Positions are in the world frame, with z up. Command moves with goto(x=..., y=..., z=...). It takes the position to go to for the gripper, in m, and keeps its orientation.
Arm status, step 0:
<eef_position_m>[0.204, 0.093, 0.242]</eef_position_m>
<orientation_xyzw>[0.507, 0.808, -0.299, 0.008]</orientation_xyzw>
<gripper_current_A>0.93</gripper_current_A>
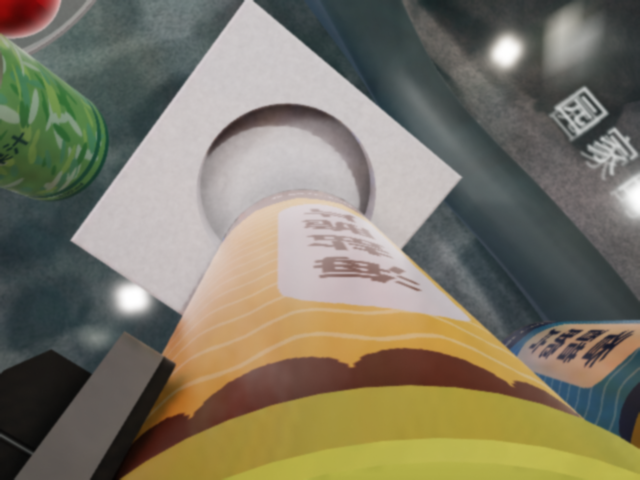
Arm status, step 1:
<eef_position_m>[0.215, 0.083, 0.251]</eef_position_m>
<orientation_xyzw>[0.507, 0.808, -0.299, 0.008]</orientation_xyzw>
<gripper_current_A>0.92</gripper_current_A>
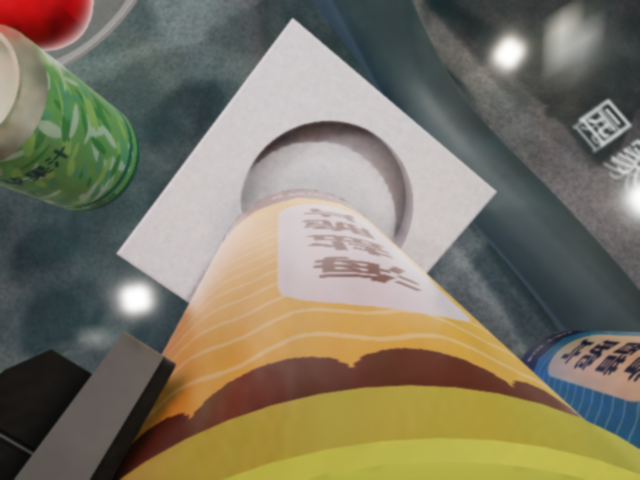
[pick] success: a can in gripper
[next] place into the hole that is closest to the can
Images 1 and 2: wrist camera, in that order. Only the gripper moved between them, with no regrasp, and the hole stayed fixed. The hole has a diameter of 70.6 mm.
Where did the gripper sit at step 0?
[0.204, 0.093, 0.242]
